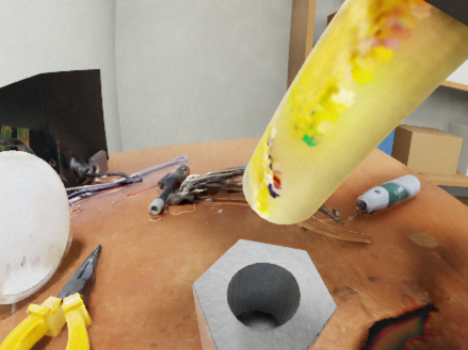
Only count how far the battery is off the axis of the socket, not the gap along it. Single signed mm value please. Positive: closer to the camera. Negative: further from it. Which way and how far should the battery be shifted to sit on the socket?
0.9
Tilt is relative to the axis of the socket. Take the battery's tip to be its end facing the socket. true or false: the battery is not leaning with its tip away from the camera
false
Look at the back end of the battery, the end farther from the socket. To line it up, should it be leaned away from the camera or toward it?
Away
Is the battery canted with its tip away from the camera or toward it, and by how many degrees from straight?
Tip away from the camera, 8°
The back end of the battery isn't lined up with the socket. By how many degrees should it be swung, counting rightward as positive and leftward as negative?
-14°
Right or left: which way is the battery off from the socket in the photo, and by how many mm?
Left, 1.4 mm
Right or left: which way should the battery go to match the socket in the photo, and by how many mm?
Right, 1.4 mm
